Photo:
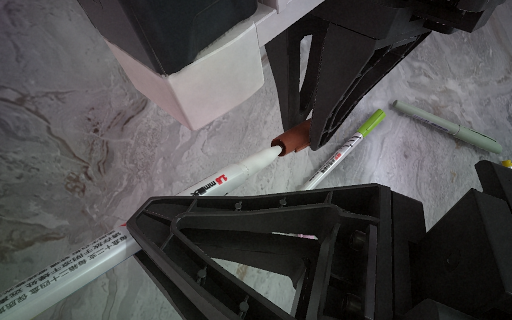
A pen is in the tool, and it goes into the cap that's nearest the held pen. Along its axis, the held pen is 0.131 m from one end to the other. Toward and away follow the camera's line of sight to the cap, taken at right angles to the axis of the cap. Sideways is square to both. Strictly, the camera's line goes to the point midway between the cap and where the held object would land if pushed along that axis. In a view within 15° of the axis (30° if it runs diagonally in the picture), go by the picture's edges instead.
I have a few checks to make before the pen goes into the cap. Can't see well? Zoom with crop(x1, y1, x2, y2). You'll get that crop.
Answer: crop(240, 100, 340, 200)
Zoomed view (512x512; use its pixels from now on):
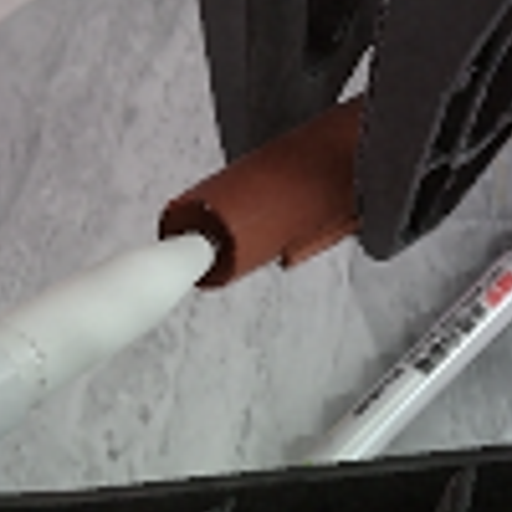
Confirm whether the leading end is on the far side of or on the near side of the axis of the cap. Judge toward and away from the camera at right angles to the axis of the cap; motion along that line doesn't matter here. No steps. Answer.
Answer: Near side
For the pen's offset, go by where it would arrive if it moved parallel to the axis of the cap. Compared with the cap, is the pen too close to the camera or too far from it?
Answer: Too close
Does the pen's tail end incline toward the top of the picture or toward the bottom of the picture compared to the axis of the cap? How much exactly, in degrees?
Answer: 0°
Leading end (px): (214, 241)
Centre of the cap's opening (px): (196, 244)
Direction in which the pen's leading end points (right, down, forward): [0.66, -0.39, 0.64]
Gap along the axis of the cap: 7.4 mm
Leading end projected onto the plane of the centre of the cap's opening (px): (259, 215)
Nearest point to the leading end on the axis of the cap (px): (151, 270)
